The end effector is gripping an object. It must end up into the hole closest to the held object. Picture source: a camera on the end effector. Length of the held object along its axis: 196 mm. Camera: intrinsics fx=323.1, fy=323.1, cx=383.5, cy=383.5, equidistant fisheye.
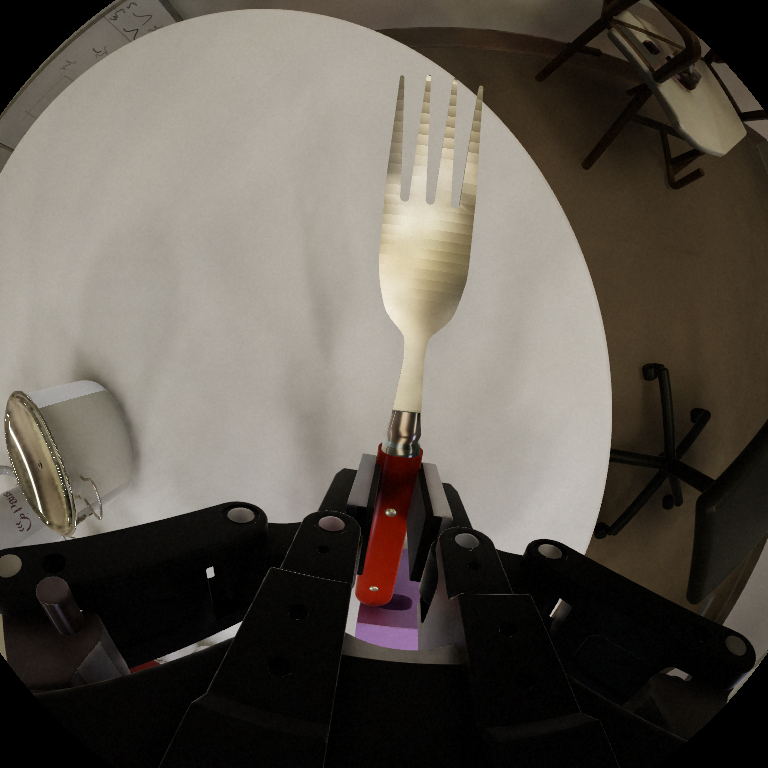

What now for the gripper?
Tilt the object's rear end 11° away from the camera, pivoting on its leading end. Move the object 10 mm right and 3 mm away from the camera. Then slide it straight in.
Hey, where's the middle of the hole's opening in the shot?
[392, 601]
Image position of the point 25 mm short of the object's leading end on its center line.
[376, 574]
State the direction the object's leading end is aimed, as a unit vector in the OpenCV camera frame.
[-0.10, 0.93, 0.35]
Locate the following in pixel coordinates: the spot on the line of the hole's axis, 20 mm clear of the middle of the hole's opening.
[398, 574]
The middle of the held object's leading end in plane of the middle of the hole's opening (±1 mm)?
yes
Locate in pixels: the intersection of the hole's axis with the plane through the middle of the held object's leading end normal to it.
[392, 601]
